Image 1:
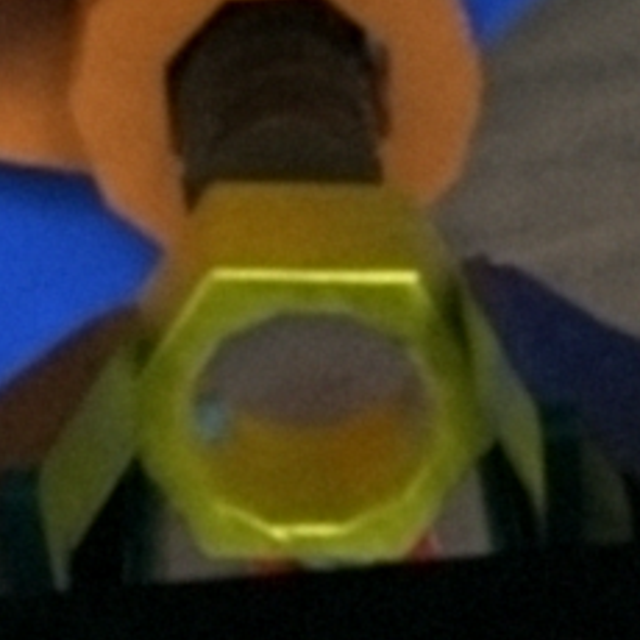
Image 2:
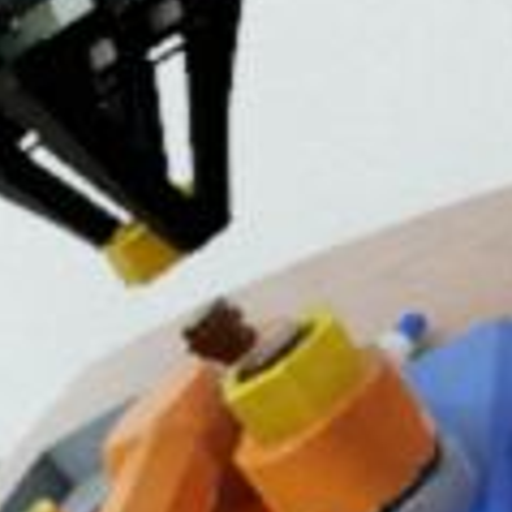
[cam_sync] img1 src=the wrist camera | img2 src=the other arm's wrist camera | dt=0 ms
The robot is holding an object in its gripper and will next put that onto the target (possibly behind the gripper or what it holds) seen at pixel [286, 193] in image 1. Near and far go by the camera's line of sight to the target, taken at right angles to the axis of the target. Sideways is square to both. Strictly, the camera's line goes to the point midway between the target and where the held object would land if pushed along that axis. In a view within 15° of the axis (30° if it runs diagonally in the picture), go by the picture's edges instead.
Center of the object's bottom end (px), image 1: (306, 326)
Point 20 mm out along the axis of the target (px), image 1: (303, 295)
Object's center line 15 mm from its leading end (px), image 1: (309, 416)
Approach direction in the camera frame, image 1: [-0.09, -0.56, 0.82]
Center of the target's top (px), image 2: (200, 312)
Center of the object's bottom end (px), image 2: (175, 254)
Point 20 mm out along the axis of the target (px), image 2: (167, 261)
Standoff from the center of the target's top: 20.1 mm
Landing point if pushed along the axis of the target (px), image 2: (208, 305)
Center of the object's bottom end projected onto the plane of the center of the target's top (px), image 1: (288, 221)
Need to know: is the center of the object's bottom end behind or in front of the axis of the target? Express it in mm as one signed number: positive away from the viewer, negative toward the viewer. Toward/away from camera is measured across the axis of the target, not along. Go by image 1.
3.2
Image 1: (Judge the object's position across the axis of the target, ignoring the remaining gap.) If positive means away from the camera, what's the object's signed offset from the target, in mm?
+3.2 mm
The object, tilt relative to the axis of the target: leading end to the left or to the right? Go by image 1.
Right
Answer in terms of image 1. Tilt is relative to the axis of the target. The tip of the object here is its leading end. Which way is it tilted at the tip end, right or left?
right
